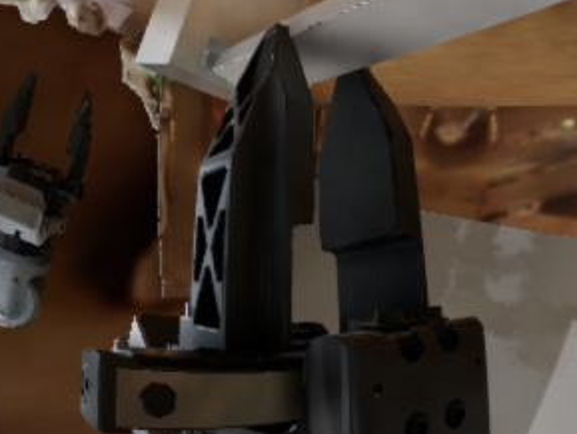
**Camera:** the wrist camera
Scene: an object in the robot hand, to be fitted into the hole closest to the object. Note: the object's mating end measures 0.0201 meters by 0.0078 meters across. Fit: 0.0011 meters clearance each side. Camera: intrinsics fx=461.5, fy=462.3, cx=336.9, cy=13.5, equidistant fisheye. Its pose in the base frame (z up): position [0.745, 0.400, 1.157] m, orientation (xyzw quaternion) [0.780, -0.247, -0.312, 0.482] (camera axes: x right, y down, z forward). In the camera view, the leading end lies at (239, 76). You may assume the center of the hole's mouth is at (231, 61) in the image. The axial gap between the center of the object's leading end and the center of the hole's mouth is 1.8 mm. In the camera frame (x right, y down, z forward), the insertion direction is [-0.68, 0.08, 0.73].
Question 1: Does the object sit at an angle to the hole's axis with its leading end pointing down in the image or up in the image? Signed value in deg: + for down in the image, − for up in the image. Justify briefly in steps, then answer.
Leading end at (239, 76)
50 mm back along its center line: (327, 43)
If it were straight, that would be at (336, 80)
The difference has a component of 36.6 px up in the image
At about 3.78 px/mm, that's 36.6 / 3.78 = 9.7 mm
Its back end leans asin(9.7 / 50) = 11° that way, so its leading end points down in the image
So: 11
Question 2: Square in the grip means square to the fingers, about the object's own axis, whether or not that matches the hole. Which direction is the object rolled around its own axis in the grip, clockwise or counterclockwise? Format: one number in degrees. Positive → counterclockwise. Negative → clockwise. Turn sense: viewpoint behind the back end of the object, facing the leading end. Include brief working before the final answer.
Across its leading end, its midline runs from (216, 61) to (261, 90)
Square in the fingers, that would run from (214, 67) to (263, 84)
So it's rolled about 14° clockwise
So: -14
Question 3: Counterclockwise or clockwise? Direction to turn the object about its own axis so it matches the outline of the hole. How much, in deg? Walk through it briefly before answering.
Across its leading end, its midline runs from (216, 61) to (261, 90)
Matched to the hole, that would run from (214, 66) to (263, 85)
So it's rolled about 11° clockwise
So: counterclockwise, 11 degrees
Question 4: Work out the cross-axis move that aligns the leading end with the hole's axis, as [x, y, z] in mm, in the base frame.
[0.0, 3.6, -4.2]
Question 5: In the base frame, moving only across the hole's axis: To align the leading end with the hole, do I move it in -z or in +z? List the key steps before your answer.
Move down in the image ≈ -5.1 mm, along [0.00, -0.33, 0.94]
Move away from the camera ≈ -2.0 mm, along [0.00, -0.94, -0.33]
z: -5.1 × 0.94 + -2.0 × -0.33 = -4.1 mm
So: -z
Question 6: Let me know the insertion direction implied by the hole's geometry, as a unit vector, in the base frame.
[-1.00, 0.00, 0.00]
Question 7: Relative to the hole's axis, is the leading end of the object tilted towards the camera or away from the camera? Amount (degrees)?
away, 3 degrees
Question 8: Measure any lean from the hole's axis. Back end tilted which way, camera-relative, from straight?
Toward the camera.
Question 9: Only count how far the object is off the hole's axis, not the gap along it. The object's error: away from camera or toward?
Away from the camera.
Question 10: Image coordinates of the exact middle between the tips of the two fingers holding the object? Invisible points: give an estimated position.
(314, 40)
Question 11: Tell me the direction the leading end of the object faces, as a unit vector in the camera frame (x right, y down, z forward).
[-0.63, 0.28, 0.72]
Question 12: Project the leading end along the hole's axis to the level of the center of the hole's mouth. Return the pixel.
(236, 76)
